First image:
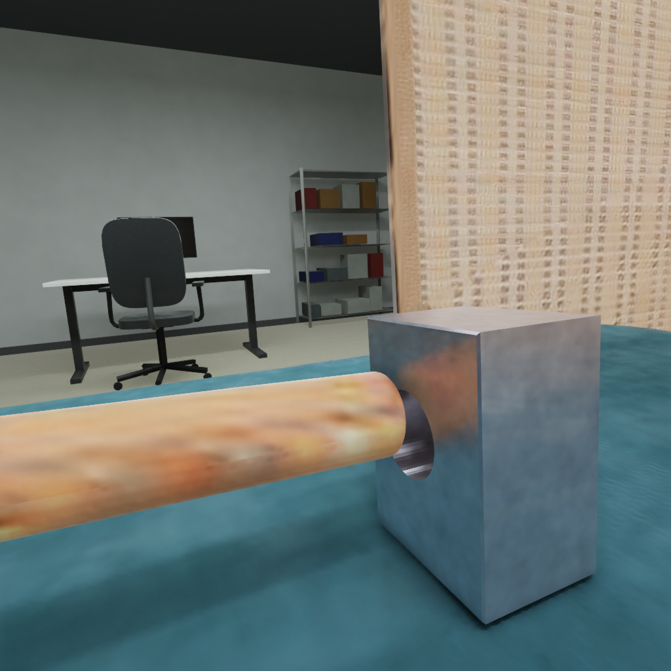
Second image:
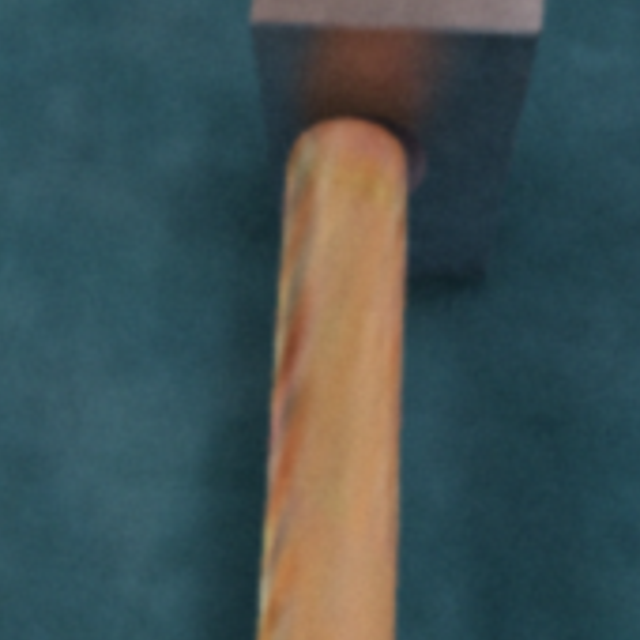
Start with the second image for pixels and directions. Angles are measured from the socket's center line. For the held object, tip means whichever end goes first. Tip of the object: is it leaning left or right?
Left.
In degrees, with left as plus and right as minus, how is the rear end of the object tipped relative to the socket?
-3°
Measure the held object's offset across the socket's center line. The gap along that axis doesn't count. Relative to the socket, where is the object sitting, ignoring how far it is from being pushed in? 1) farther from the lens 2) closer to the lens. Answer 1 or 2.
2
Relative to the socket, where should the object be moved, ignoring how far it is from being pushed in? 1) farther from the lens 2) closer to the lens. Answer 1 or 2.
1
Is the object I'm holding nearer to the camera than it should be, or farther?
It's nearer than it should be.
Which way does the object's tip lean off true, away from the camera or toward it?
Away
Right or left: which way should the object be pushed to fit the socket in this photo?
It should be pushed to the right.
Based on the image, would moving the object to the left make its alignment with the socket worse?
Yes
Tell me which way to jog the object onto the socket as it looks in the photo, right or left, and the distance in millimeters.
Right, 4.0 millimeters
